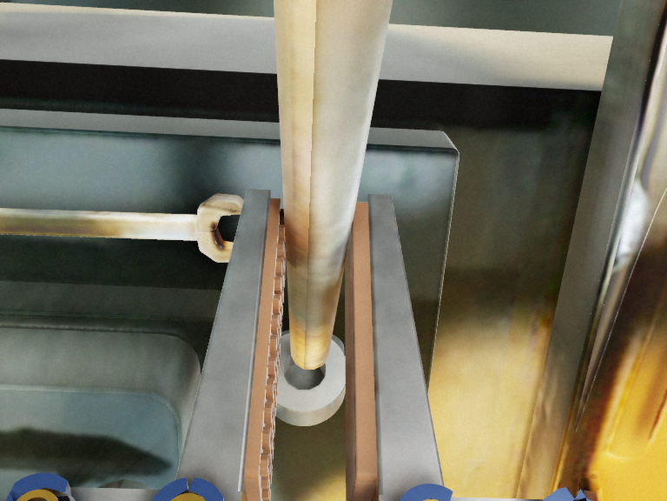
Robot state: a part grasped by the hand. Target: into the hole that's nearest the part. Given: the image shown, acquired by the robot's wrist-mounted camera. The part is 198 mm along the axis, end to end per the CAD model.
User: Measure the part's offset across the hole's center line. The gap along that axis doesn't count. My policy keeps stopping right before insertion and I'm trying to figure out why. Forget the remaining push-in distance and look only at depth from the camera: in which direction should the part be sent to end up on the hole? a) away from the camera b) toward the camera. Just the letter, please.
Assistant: b

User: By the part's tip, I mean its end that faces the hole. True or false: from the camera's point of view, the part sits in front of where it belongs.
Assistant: False

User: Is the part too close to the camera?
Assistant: No.

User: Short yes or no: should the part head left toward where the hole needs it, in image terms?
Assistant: Yes

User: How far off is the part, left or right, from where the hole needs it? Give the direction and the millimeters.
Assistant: 1.7 mm right

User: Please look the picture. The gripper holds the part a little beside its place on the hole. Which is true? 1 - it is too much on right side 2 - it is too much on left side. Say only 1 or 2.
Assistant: 1

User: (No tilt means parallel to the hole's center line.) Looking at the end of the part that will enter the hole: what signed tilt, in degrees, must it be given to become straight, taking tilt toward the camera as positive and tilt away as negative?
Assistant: 11°
